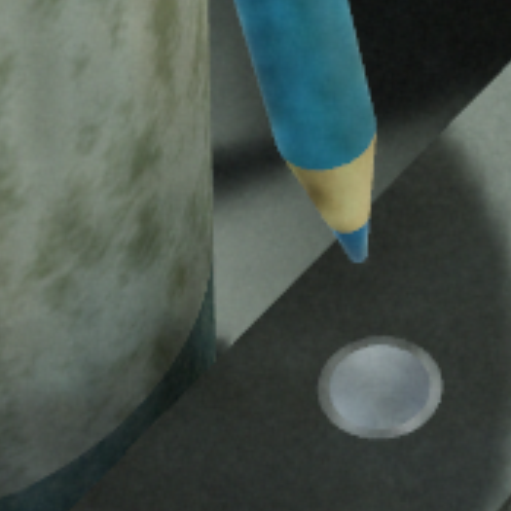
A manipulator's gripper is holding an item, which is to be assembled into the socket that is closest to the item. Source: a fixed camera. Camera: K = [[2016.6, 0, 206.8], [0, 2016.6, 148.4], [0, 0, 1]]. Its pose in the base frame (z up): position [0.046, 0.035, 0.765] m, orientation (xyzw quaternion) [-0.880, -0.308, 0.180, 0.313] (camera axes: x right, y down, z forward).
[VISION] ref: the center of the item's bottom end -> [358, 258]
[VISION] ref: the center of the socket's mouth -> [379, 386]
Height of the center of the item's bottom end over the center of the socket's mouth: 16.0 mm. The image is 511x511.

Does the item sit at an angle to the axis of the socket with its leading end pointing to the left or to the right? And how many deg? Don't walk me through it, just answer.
5.2° right

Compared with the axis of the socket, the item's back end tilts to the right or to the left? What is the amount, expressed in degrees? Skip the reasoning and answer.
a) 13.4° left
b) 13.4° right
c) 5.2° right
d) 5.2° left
d

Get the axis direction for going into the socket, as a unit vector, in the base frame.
[0.00, 0.00, -1.00]

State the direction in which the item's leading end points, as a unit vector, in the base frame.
[0.06, 0.07, -1.00]

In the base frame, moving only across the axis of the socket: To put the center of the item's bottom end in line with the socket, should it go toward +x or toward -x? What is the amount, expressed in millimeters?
0.7 mm +x

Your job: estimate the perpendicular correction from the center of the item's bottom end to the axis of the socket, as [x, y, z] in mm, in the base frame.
[0.7, 0.0, 0.0]

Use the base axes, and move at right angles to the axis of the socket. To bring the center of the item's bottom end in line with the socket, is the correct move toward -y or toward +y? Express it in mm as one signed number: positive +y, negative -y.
0.0

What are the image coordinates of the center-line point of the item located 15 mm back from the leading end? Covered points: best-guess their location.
[324, 127]

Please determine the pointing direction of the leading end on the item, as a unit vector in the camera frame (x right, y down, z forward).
[0.21, 0.64, 0.74]

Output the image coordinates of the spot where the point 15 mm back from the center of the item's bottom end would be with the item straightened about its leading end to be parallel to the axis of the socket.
[343, 123]
